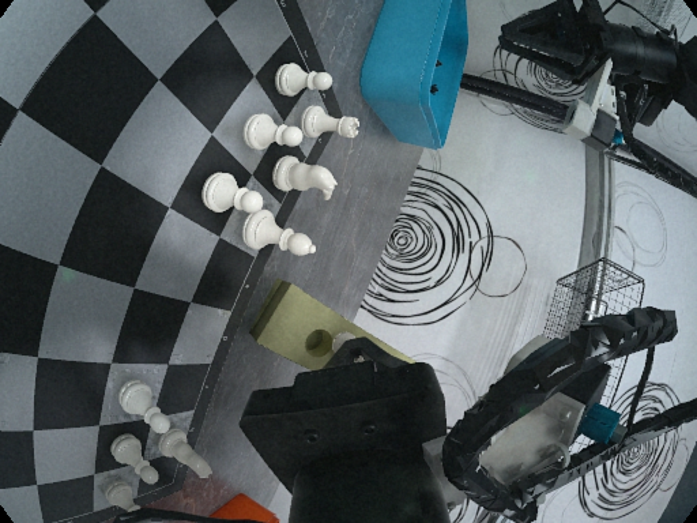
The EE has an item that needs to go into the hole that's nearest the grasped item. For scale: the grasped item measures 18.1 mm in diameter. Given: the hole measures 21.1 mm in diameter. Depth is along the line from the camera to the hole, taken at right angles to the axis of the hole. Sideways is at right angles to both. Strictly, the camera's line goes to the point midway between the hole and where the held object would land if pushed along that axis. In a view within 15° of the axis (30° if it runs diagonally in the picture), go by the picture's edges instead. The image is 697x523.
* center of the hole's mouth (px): (319, 343)
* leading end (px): (342, 343)
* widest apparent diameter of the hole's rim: 30 px
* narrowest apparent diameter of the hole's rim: 26 px
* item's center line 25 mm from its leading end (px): (361, 356)
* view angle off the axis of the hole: 29°
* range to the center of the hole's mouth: 21.0 cm
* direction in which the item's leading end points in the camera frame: [-0.50, -0.12, 0.86]
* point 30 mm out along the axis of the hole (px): (338, 356)
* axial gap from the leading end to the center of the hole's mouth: 6.4 mm
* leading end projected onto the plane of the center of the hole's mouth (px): (338, 340)
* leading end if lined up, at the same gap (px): (322, 346)
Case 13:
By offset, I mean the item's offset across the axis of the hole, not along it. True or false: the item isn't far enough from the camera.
False
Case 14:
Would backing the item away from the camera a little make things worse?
Yes
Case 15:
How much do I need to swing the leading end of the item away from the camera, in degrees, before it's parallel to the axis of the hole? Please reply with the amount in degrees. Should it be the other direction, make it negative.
3
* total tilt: 5°
